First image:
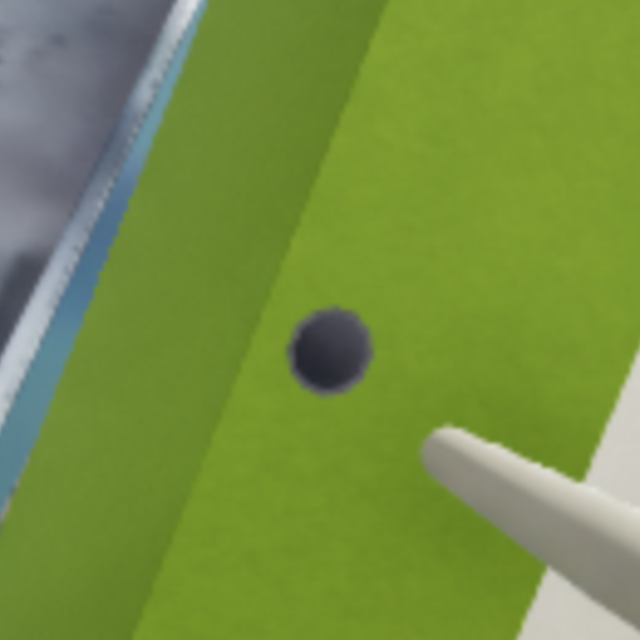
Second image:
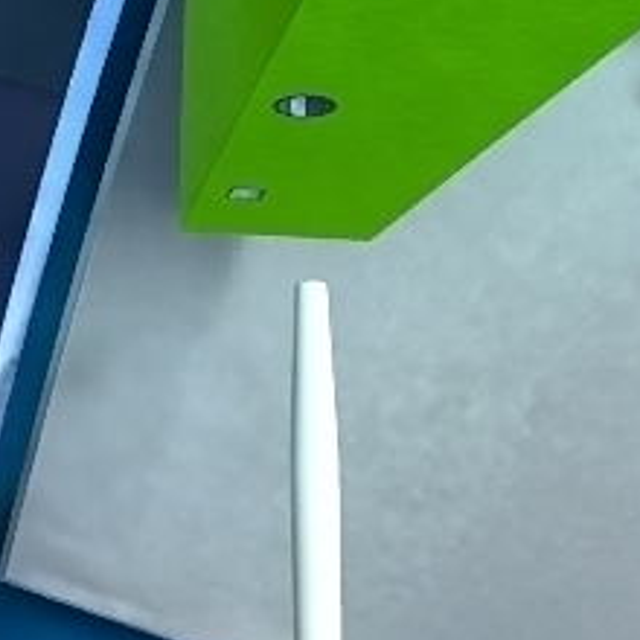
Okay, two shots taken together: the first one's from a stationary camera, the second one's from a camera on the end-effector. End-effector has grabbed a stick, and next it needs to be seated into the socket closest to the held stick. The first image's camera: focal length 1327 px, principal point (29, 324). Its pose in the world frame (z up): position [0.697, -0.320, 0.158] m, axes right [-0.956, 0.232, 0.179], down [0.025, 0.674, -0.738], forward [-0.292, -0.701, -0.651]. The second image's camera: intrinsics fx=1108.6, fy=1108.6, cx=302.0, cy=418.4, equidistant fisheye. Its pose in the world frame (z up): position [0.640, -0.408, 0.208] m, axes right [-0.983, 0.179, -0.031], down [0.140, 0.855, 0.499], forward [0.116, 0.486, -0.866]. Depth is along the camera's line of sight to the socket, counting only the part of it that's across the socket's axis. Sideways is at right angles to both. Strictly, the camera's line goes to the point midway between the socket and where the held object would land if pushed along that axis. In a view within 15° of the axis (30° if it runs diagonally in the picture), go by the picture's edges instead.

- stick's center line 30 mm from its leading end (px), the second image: (316, 576)
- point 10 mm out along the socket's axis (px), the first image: (389, 375)
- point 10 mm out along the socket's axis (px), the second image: (305, 199)
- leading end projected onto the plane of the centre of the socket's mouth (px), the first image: (329, 396)
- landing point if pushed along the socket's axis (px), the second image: (309, 117)
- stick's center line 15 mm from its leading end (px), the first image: (586, 536)
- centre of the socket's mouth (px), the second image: (304, 106)
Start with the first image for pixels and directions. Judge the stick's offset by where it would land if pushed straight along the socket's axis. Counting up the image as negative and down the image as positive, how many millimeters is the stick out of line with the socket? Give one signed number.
+3.0 mm
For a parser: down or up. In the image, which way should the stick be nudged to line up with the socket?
up
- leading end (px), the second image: (310, 280)
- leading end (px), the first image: (442, 450)
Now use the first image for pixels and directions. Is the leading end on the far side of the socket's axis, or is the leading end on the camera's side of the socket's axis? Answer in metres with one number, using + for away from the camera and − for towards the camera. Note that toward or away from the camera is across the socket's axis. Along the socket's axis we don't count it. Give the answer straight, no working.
0.0014
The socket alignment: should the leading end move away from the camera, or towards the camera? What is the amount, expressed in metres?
towards, 0.0014 m
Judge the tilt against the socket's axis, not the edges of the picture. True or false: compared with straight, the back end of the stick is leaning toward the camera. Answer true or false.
false
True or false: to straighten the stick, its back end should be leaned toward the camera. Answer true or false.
true
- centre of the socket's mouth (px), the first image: (330, 351)
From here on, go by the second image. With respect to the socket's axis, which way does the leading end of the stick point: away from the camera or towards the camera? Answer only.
towards
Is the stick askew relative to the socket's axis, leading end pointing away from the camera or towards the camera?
towards
